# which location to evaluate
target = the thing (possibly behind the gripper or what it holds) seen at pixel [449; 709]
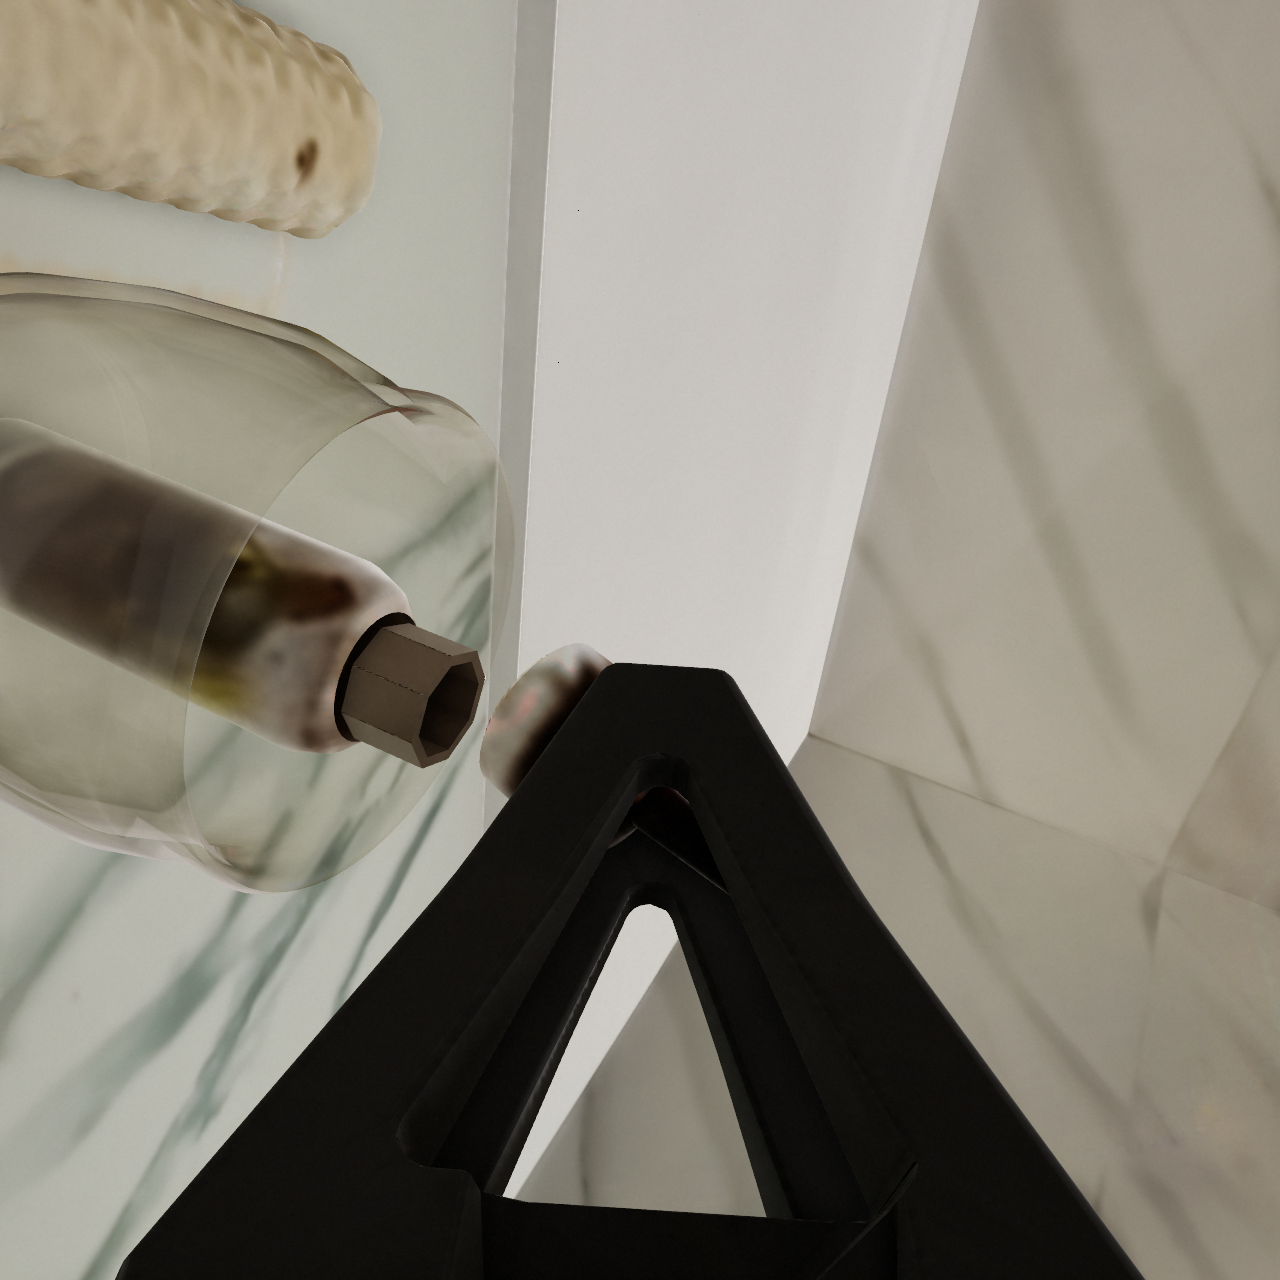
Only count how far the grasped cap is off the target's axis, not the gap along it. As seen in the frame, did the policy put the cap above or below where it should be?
Above
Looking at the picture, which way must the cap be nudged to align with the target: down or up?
Down
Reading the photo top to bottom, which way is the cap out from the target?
Toward the top
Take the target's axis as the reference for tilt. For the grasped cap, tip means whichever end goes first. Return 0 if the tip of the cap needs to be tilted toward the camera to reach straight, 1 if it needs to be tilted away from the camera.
0
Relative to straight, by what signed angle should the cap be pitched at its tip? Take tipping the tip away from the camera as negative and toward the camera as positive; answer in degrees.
+5.5°
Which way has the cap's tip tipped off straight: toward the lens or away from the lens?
Away from the lens, by 5.5°.
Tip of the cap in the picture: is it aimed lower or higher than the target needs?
higher
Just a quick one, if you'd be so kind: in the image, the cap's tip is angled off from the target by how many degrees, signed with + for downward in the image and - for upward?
-15.1°
